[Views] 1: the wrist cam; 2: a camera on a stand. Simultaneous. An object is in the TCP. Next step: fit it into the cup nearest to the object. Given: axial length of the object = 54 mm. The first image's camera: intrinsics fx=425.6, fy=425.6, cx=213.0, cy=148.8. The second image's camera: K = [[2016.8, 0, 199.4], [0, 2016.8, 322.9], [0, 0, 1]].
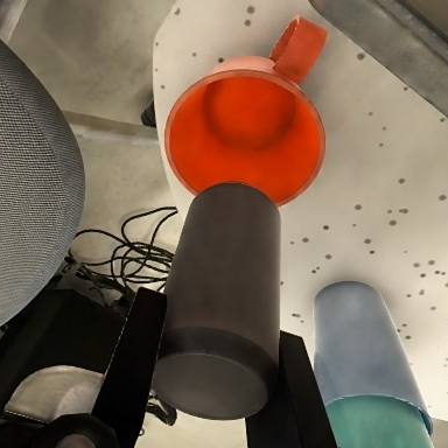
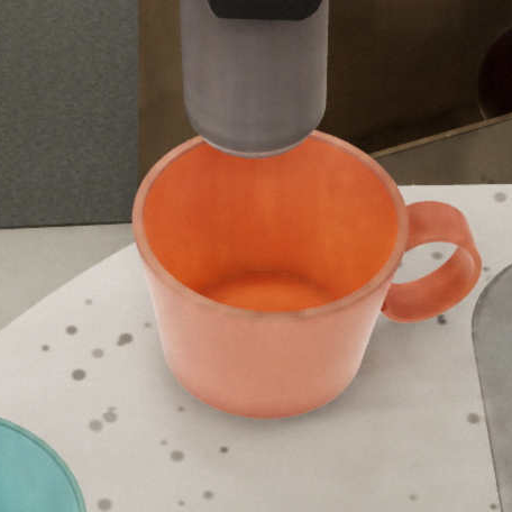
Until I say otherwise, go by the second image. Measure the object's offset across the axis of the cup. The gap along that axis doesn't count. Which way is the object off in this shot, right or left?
It's off to the left.
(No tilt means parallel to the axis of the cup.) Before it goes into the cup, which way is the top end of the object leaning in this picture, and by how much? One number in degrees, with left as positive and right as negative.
3°
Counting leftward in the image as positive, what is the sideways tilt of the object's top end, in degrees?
3°
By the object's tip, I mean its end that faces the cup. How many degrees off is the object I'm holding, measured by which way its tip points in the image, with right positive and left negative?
3°
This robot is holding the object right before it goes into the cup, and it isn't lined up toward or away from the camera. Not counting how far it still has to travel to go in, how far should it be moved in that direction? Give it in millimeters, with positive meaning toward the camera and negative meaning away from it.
-3.7 mm
